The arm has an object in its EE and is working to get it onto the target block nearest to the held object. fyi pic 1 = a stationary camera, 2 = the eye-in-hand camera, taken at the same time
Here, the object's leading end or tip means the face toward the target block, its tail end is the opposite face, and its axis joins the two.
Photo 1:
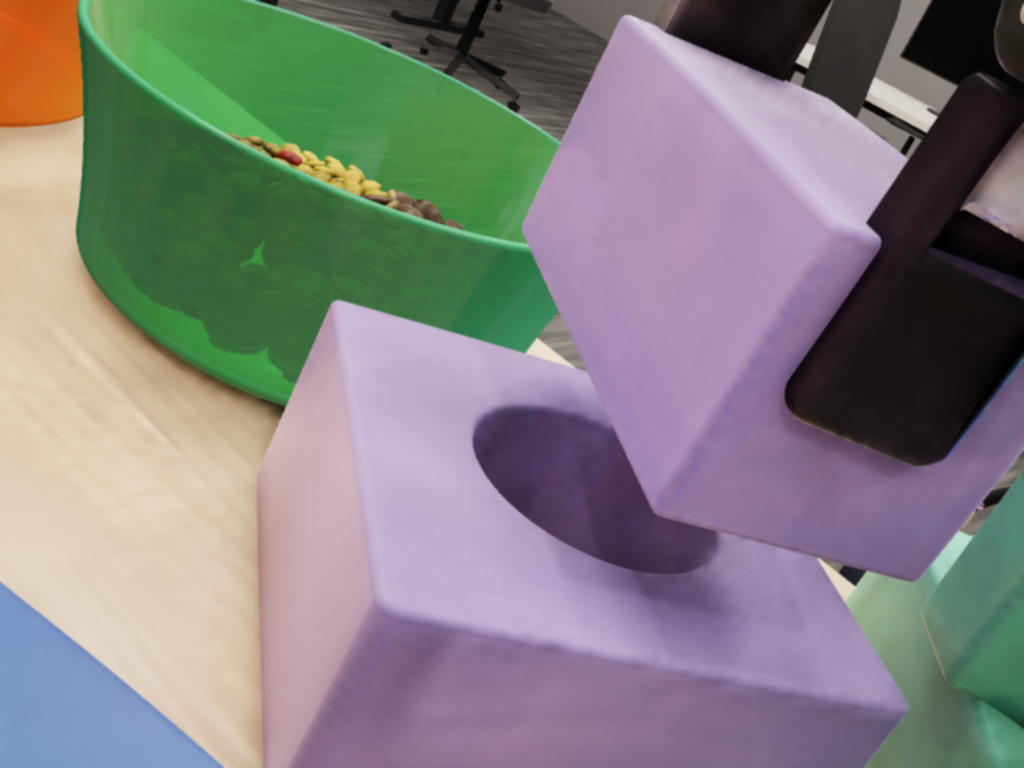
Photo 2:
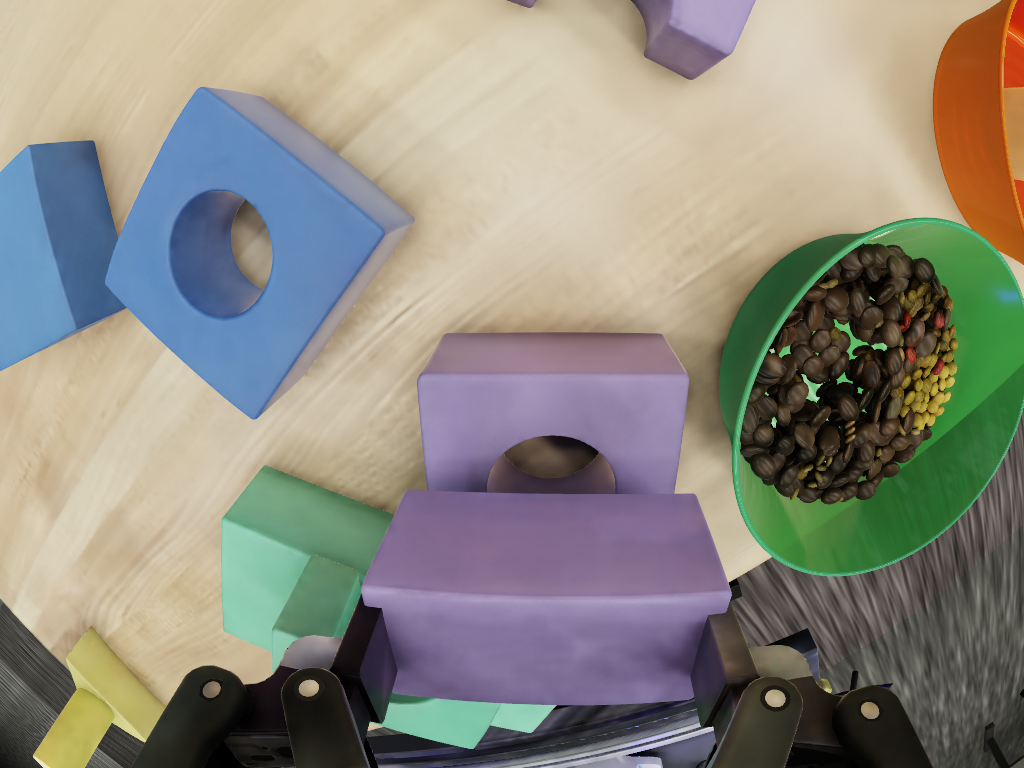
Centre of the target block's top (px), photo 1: (595, 482)
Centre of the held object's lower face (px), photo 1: (690, 382)
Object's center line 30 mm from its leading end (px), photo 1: (798, 196)
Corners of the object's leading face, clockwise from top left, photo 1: (516, 228), (715, 296), (924, 589), (651, 520)
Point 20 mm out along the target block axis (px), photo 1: (656, 370)
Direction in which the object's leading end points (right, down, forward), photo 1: [-0.41, 0.81, 0.42]
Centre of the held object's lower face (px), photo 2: (548, 549)
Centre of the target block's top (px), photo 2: (551, 493)
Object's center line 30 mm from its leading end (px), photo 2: (546, 631)
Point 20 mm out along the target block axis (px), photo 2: (551, 534)
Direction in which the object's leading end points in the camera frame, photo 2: [0.07, -0.38, 0.92]
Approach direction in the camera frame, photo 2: [0.06, -0.38, 0.92]
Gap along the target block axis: 20 mm
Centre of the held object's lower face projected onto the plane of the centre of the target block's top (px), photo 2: (549, 507)
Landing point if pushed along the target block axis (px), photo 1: (628, 492)
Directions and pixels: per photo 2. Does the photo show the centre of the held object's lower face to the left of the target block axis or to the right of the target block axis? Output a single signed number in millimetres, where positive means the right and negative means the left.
-1
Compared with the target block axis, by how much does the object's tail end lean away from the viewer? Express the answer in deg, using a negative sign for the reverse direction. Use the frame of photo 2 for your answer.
0
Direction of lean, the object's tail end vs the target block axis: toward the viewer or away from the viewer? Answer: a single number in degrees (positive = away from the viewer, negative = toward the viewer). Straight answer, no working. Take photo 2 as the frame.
0
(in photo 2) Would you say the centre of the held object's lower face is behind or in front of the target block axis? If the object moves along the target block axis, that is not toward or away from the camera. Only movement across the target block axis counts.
Behind
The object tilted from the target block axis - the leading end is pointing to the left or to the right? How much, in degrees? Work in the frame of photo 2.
Right, 1 degree
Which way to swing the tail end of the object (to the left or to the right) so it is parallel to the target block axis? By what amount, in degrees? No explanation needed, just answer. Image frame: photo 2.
Right, 1 degree
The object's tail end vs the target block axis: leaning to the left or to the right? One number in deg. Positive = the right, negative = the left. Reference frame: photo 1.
1
